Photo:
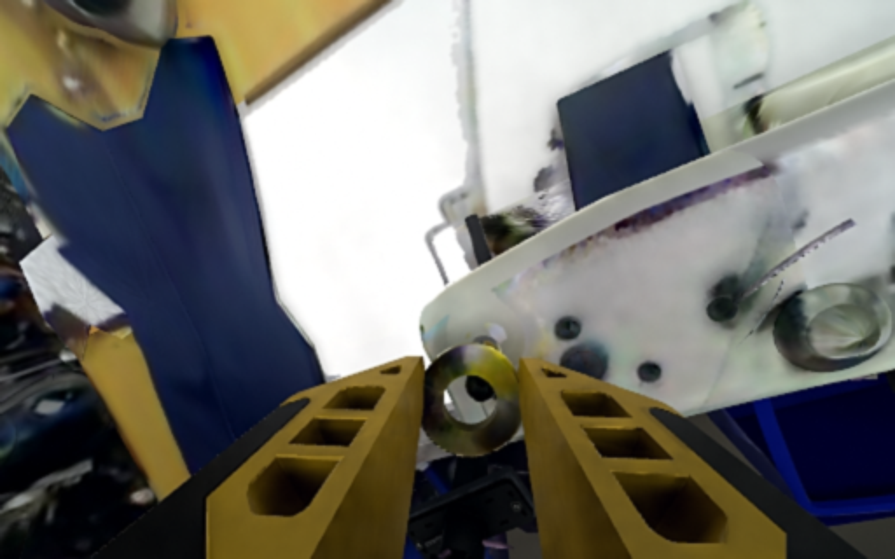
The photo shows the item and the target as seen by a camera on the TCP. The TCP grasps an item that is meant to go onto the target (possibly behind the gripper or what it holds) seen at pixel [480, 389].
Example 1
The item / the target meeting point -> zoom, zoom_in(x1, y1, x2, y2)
zoom_in(400, 290, 580, 470)
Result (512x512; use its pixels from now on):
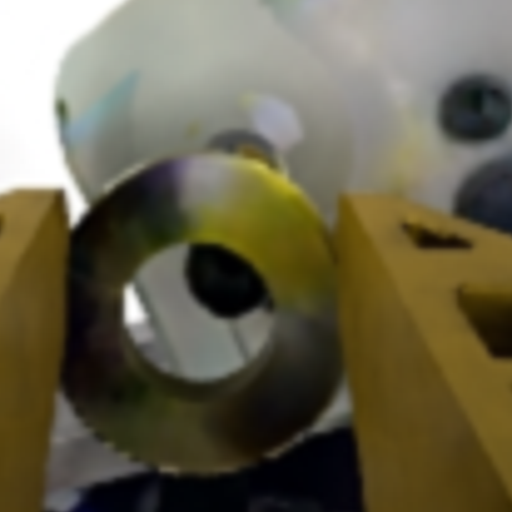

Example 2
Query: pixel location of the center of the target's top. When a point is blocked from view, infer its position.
[228, 283]

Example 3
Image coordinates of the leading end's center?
[195, 301]

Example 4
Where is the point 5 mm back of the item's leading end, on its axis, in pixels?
[194, 319]

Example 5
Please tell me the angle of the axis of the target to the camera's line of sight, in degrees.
32

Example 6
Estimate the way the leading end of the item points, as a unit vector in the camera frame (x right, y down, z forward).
[0.09, 0.01, 1.00]

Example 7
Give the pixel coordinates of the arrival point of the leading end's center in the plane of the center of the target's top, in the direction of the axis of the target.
[199, 280]

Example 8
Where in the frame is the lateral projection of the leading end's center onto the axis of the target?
[225, 305]

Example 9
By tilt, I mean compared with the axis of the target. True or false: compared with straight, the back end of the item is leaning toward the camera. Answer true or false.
true

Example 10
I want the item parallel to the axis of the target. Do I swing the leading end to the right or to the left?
right

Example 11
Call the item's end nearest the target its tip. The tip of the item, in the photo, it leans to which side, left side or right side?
left
